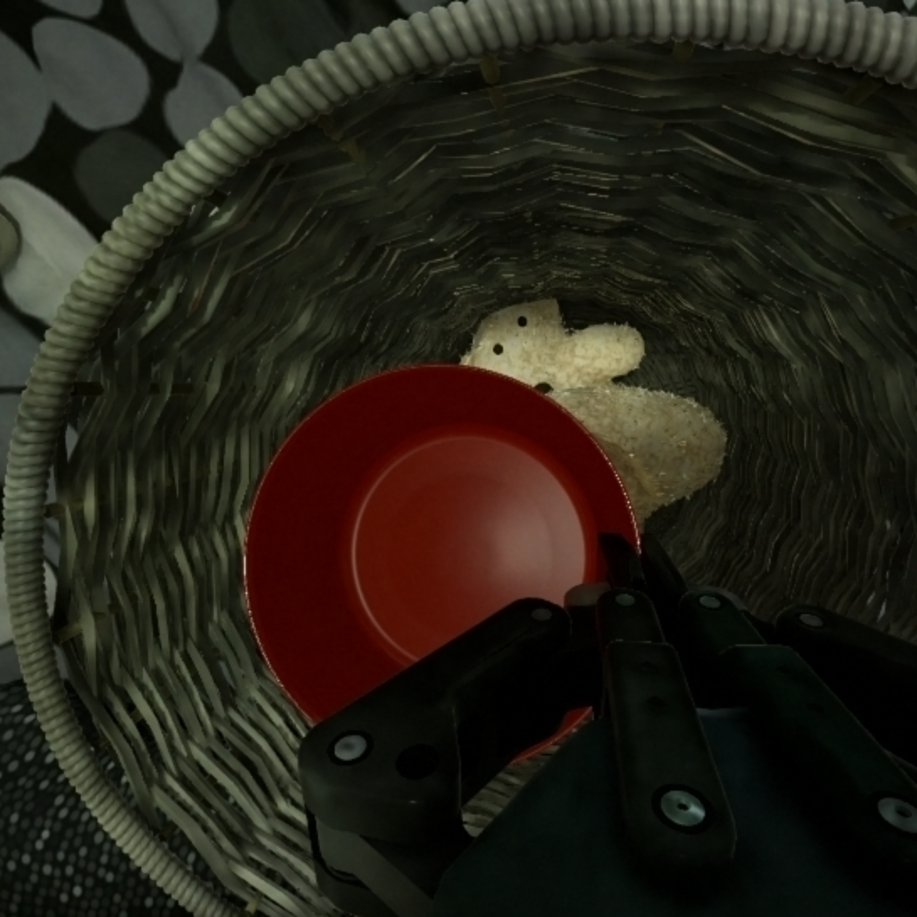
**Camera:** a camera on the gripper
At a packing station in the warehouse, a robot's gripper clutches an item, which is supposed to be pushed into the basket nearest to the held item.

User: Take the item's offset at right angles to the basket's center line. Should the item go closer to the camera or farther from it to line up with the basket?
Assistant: Farther
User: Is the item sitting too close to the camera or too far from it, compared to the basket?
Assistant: Too close
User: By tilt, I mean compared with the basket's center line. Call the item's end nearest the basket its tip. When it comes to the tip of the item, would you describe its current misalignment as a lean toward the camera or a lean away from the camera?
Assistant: Away
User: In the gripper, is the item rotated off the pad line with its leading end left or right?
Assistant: Right
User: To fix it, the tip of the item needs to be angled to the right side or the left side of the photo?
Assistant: It needs to be angled to the left side.
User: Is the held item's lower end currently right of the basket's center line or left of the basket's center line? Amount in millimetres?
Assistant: 39.8 mm left
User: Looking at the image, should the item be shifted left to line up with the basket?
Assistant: No
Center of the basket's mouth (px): (567, 537)
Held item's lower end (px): (467, 555)
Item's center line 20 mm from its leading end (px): (454, 560)
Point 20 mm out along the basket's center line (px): (573, 555)
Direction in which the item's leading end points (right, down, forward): [0.16, -0.01, 0.99]
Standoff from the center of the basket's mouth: 28.7 mm
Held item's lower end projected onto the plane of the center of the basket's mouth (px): (469, 529)
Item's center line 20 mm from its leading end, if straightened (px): (464, 577)
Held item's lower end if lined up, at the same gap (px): (577, 564)
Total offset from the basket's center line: 40.8 mm
